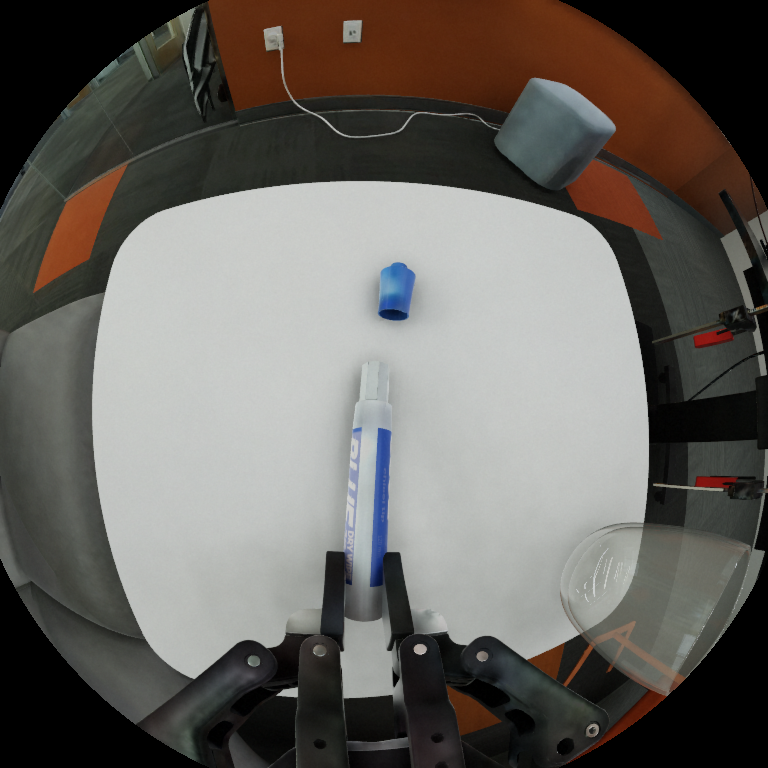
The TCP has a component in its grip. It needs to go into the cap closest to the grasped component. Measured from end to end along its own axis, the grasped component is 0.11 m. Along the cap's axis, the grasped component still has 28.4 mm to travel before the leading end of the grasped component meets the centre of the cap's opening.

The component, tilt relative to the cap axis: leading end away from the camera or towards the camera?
away
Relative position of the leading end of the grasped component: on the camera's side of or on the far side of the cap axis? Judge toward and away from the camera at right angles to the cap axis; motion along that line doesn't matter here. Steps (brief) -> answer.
Leading end at (376, 367), cap at (393, 314)
Gap along the axis ≈ 28.4 mm
Pushed straight in, it lands at (383, 311)
Its miss has a component of 2.6 px towards the camera
Scale that way ≈ 0.77 px/mm
Offset = 2.6 / 0.77 = 3.4 mm
Final answer: camera's side
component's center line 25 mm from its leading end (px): (372, 419)
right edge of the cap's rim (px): (407, 316)
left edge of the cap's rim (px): (379, 313)
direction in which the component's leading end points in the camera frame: [0.05, -0.92, 0.38]
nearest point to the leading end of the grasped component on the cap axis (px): (386, 370)
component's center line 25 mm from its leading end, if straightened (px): (369, 420)
